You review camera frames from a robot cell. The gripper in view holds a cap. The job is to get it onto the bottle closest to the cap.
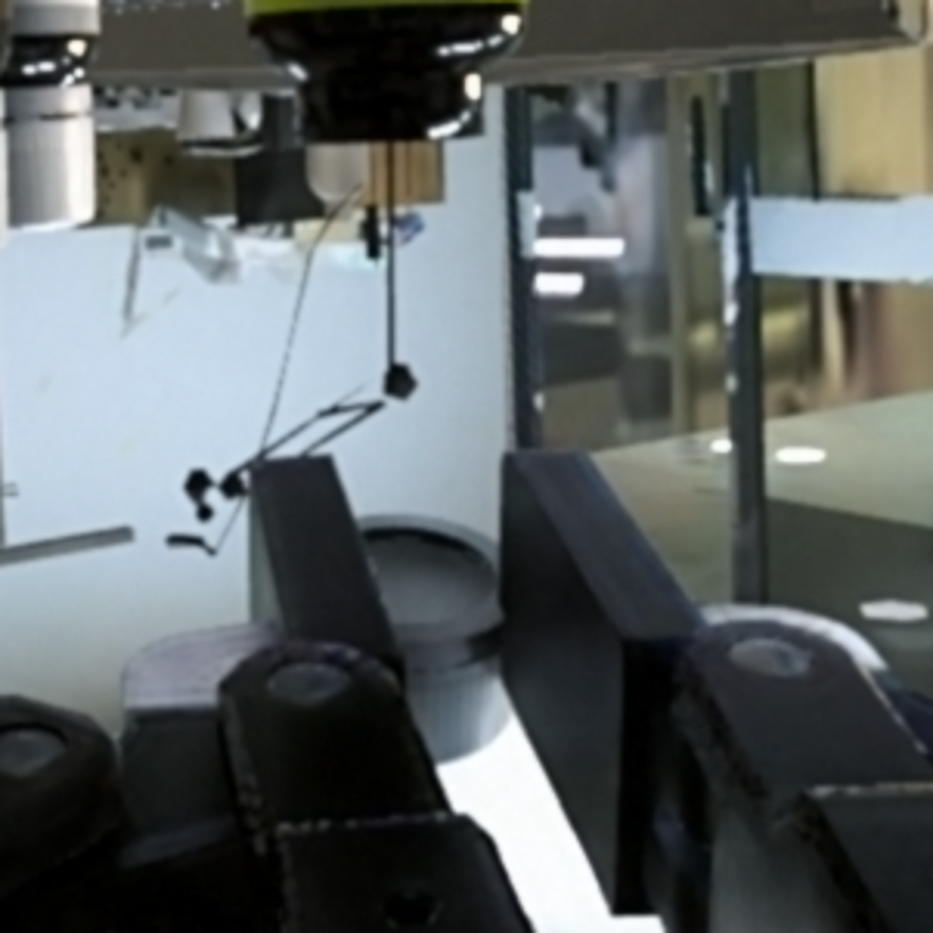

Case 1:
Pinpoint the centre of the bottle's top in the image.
[390, 139]
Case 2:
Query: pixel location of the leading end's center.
[404, 572]
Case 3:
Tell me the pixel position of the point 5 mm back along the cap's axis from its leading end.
[402, 619]
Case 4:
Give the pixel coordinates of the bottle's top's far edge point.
[390, 136]
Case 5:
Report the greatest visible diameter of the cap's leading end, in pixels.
240
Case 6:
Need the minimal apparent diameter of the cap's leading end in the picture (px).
127
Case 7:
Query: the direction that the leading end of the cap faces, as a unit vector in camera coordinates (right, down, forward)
[-0.01, -0.93, -0.37]
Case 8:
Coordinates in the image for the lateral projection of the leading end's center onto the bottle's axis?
[406, 592]
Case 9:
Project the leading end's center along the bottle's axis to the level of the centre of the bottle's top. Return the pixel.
[388, 136]
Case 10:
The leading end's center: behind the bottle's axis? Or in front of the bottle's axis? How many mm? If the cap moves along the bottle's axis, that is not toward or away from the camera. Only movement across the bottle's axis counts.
Can't tell exactly from this view: somewhere between 5.0 mm in front and 24.0 mm behind. I'd look again from closer, or from another side.
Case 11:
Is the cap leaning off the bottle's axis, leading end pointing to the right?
yes
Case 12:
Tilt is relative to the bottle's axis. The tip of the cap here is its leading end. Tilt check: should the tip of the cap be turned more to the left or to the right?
left
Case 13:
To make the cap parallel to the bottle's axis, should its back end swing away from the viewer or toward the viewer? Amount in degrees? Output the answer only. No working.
17° toward
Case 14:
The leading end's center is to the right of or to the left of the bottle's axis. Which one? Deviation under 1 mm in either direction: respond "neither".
neither
